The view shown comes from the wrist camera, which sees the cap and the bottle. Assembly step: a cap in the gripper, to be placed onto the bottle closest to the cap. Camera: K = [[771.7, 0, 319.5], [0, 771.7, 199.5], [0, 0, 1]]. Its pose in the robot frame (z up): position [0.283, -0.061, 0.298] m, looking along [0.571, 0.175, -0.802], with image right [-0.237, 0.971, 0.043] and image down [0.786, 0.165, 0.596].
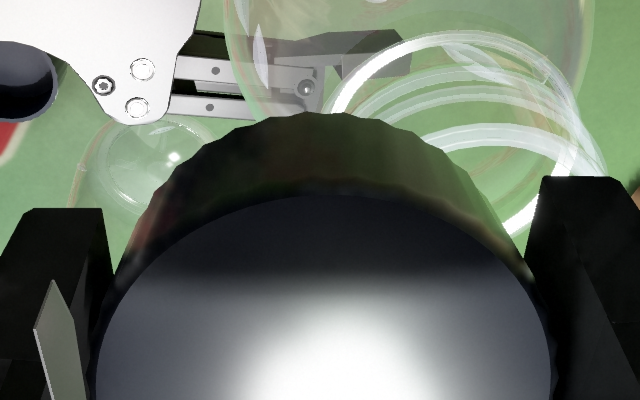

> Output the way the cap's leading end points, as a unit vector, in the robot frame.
[0.22, 0.06, -0.97]
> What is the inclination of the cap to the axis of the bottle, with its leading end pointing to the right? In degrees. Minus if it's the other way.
-2
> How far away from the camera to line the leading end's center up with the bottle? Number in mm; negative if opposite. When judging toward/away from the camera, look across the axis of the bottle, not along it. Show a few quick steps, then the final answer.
Leading end at (318, 295), bottle at (475, 254)
Gap along the axis ≈ 7.7 mm
Pushed straight on, it lands at (315, 248)
Its miss has a component of 34.2 px nearer to the camera
Scale that way ≈ 6.61 px/mm
Offset = 34.2 / 6.61 = 5.2 mm
Final answer: 5.2
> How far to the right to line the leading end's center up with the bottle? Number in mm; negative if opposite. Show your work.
Leading end at (318, 295), bottle at (475, 254)
Gap along the axis ≈ 7.7 mm
Pushed straight on, it lands at (315, 248)
Its miss has a component of 155.7 px to the left
Scale that way ≈ 8.79 px/mm
Offset = 155.7 / 8.79 = 17.7 mm
Final answer: 17.7
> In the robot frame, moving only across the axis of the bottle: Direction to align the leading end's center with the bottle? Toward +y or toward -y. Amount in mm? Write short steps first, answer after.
Move to the right ≈ 17.7 mm, along [-0.42, 0.91, 0.00]
Move further from the camera ≈ 5.2 mm, along [0.91, 0.42, 0.00]
y: 17.7 × 0.91 + 5.2 × 0.42 = 18.3 mm
Final answer: 18.3 mm +y
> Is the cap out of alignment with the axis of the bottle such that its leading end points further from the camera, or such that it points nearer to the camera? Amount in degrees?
13 deg further
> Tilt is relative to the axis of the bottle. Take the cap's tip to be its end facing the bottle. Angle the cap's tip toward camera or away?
toward
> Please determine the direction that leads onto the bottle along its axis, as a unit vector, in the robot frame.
[0.00, 0.00, -1.00]
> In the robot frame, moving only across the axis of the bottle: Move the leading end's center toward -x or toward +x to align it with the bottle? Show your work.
Move to the right ≈ 17.7 mm, along [-0.42, 0.91, 0.00]
Move further from the camera ≈ 5.2 mm, along [0.91, 0.42, 0.00]
x: 17.7 × -0.42 + 5.2 × 0.91 = -2.7 mm
Final answer: -x
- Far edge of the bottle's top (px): (485, 351)
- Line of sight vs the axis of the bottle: 43 deg
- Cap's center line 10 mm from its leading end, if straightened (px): (322, 369)
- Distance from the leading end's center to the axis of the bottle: 18.5 mm
